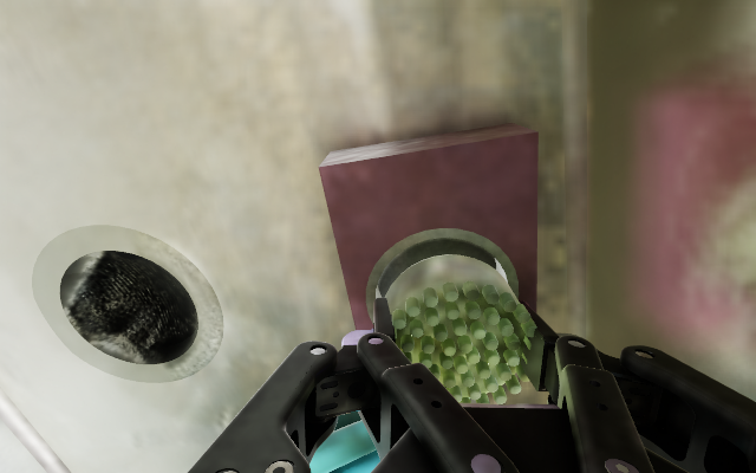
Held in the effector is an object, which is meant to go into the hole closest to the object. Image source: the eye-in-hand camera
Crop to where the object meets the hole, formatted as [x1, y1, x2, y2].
[330, 190, 570, 430]
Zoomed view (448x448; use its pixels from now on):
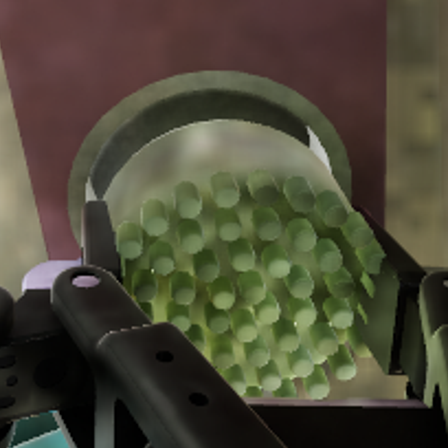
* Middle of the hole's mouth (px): [208, 202]
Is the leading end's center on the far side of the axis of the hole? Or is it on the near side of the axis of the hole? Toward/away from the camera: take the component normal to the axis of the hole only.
Far side
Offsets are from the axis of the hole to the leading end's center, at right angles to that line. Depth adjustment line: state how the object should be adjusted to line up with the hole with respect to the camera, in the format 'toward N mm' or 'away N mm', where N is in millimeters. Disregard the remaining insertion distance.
toward 4.9 mm
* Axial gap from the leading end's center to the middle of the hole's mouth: 1.0 mm
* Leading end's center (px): [215, 219]
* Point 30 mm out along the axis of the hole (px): [226, 279]
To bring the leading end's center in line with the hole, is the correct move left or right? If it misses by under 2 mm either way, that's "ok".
ok
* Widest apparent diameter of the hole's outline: 249 px
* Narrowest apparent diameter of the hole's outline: 209 px
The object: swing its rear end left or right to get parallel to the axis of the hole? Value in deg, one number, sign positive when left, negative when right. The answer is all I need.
1
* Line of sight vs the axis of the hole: 34°
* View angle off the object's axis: 36°
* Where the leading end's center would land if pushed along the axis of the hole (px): [214, 217]
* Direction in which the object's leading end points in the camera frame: [0.00, -0.40, 0.92]
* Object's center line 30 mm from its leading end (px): [238, 300]
